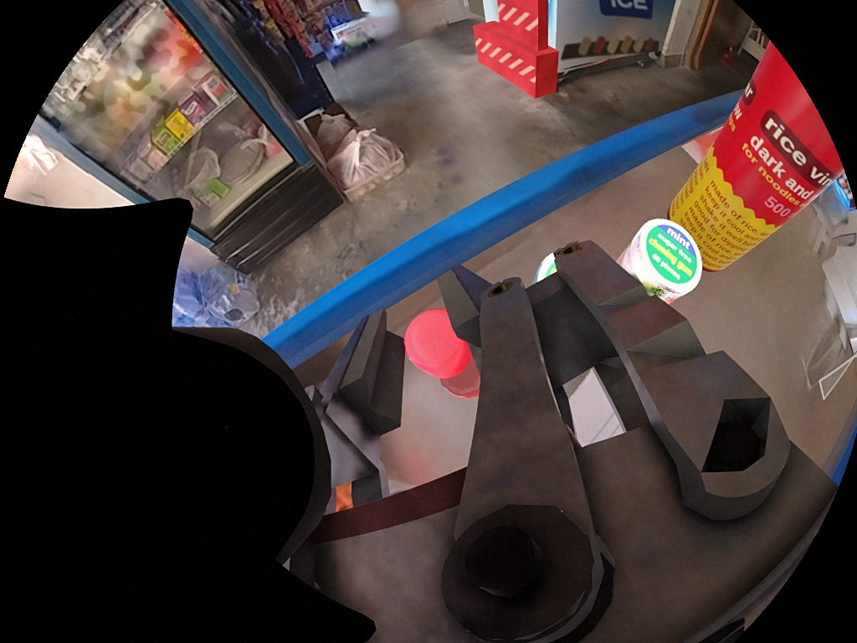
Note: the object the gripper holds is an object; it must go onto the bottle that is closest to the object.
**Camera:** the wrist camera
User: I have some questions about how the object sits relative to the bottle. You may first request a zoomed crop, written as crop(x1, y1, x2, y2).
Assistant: crop(390, 250, 550, 410)
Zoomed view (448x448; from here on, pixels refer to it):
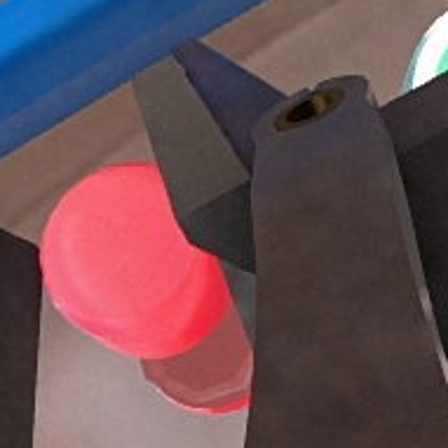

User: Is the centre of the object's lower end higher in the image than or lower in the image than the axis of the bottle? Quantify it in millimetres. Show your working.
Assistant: Leading end at (154, 277), bottle at (196, 334)
Gap along the axis ≈ 4.9 mm
Pushed straight on, it lands at (158, 281)
Its miss has a component of 54.5 px up in the image
Scale that way ≈ 5.6 px/mm
Offset = 54.5 / 5.6 = 9.7 mm
Final answer: Higher, 9.7 mm

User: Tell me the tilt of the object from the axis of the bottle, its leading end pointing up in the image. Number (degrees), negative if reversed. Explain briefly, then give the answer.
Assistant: Leading end at (154, 277)
20 mm back along its center line: (117, 239)
If it were straight, that would be at (132, 258)
The difference has a component of 20.5 px up in the image
At about 6.5 px/mm, that's 20.5 / 6.5 = 3.2 mm
Its tail end leans asin(3.2 / 20) = 9° that way, so its leading end points down in the image
Final answer: -9

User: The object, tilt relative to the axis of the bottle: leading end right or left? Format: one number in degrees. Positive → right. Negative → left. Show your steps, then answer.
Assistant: Leading end at (154, 277)
20 mm back along its center line: (117, 239)
If it were straight, that would be at (132, 258)
The difference has a component of 16.3 px left
At about 6.49 px/mm, that's 16.3 / 6.49 = 2.5 mm
Its tail end leans asin(2.5 / 20) = 7° that way, so its leading end points right
Final answer: +7
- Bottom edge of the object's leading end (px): (151, 359)
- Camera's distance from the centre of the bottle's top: 15.1 cm
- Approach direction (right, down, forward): [0.21, 0.23, 0.95]
